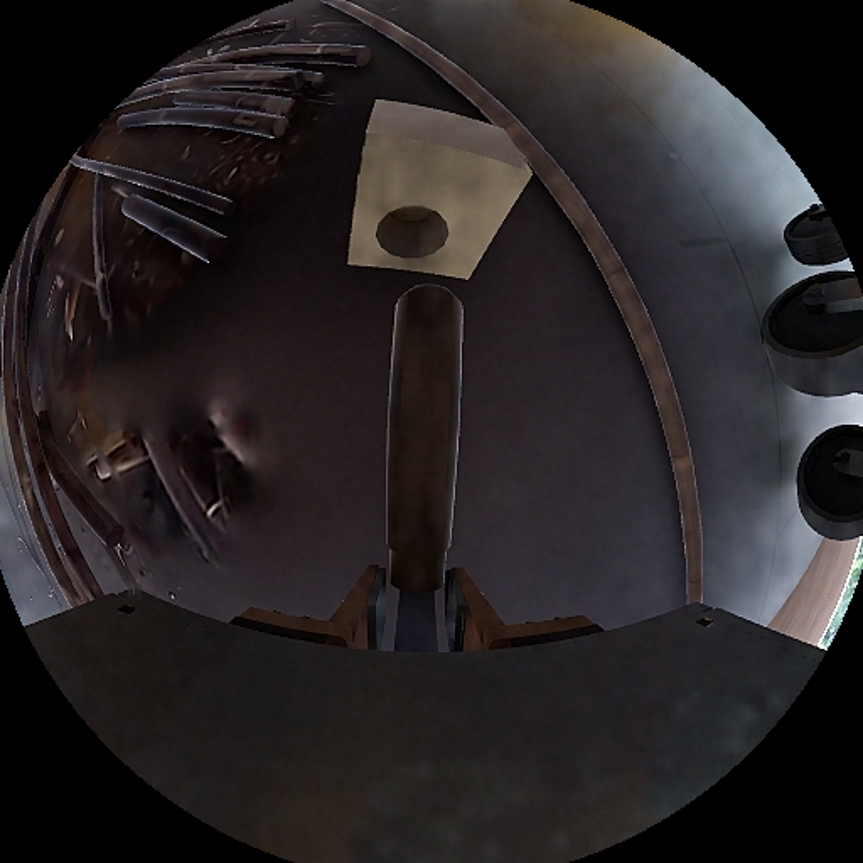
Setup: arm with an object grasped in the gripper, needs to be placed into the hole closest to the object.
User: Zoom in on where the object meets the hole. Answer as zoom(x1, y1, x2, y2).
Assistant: zoom(220, 130, 700, 610)
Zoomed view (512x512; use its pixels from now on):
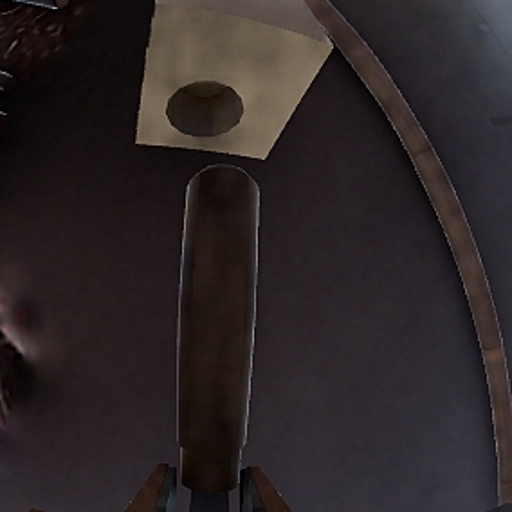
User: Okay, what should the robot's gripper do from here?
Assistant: Swing the object's back end 6° to the right and 8° toward the viewer, pivoting on its leading end. Move the object 6.0 mm to the left and 16.0 mm toward the viewer. Then push it straight in.
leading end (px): [223, 177]
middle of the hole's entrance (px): [204, 111]
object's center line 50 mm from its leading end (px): [217, 295]
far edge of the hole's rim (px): [207, 137]
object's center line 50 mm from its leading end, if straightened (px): [232, 289]
